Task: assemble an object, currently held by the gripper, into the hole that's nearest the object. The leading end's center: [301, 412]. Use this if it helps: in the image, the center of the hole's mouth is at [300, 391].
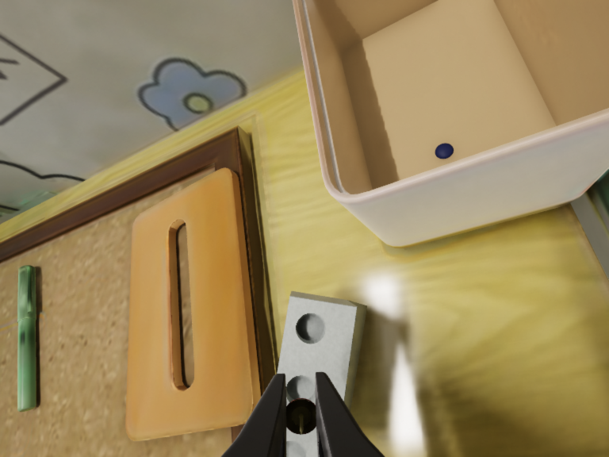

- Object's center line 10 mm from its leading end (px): [301, 432]
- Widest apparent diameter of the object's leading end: 33 px
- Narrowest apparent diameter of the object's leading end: 32 px
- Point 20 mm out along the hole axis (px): [301, 412]
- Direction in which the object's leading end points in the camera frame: [-0.02, -0.01, 1.00]
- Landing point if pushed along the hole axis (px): [300, 376]
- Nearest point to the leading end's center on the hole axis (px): [301, 432]

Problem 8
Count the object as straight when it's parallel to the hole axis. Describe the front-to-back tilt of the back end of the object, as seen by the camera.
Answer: Leaning away from the camera

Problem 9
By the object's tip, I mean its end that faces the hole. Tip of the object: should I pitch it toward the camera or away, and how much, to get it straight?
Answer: Away, 8°

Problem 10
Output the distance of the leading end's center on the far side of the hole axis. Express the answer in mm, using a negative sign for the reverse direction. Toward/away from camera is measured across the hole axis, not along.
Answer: -5.8

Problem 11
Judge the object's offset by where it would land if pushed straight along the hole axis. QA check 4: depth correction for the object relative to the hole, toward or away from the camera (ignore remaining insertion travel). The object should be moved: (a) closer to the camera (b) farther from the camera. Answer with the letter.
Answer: b
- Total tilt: 8°
